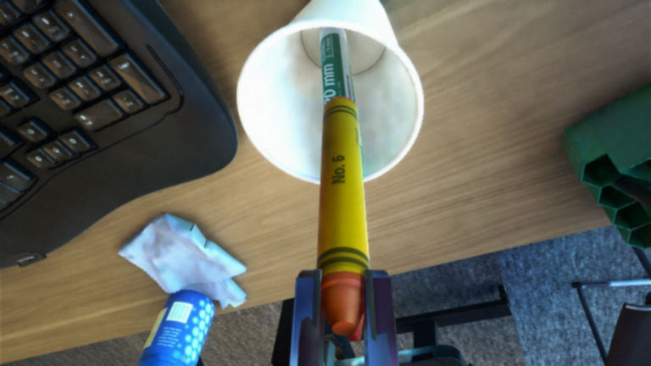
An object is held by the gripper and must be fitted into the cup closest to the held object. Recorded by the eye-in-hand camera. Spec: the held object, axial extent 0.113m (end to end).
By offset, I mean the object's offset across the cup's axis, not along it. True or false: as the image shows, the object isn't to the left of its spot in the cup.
True

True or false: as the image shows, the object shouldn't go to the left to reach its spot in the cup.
False

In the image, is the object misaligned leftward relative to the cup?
No

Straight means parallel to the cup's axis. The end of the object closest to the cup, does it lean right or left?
It leans left.

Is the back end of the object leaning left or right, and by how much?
Right, 5°

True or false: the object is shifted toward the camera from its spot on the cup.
True

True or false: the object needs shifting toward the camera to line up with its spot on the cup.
False

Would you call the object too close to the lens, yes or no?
Yes
